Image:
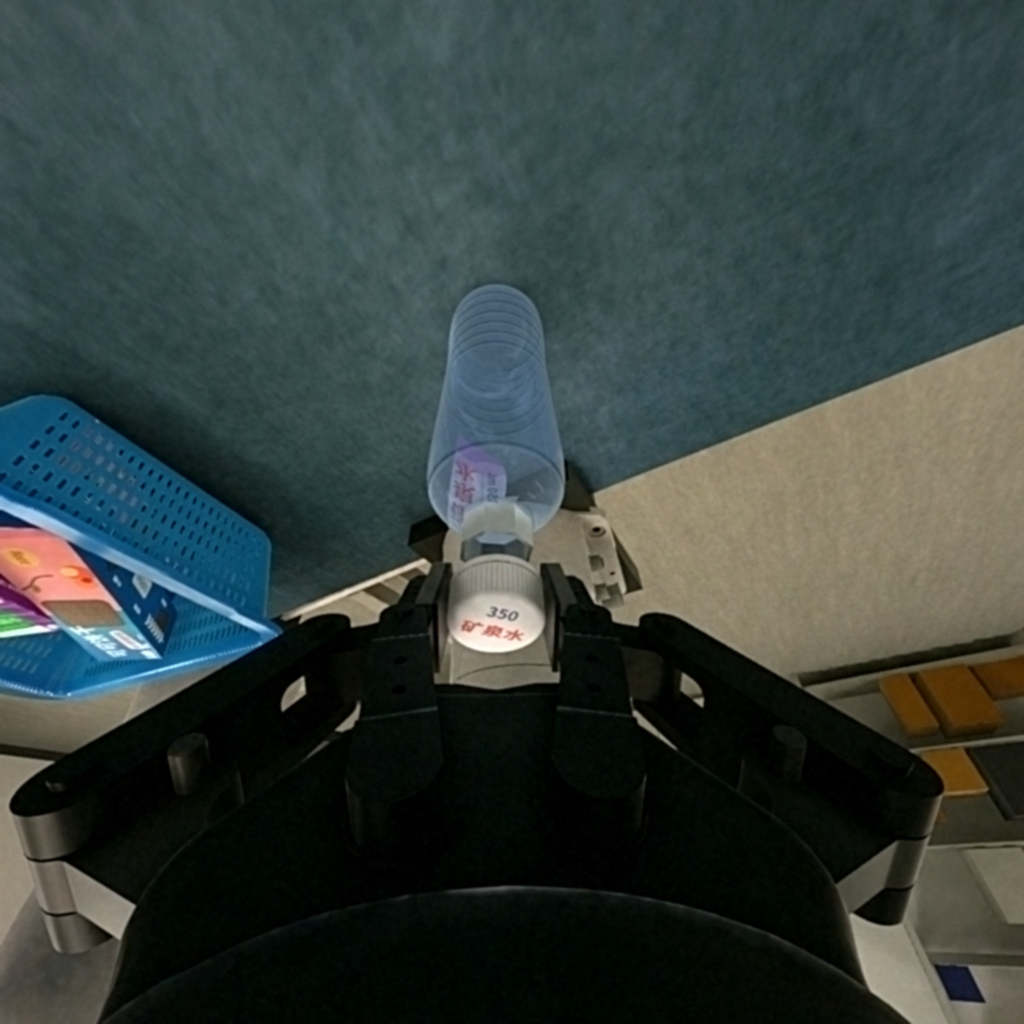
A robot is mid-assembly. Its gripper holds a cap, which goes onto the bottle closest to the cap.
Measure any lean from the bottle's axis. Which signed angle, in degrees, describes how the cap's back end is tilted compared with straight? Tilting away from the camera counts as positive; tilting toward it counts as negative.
-10°
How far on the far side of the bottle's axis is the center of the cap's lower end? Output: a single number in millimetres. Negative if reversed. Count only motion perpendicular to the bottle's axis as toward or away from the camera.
6.6
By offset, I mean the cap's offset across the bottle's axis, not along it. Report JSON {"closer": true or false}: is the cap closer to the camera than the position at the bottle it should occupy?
{"closer": false}
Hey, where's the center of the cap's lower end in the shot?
(496, 586)
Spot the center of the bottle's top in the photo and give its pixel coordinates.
(496, 553)
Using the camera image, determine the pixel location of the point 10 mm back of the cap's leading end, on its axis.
(496, 608)
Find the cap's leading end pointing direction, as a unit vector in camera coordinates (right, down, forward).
[-0.03, -0.62, 0.78]
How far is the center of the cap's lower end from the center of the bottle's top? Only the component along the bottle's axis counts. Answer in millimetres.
10.0 mm
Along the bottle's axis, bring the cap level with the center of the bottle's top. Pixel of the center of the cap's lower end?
(496, 563)
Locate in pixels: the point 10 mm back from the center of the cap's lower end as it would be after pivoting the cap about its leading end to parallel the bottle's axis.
(496, 611)
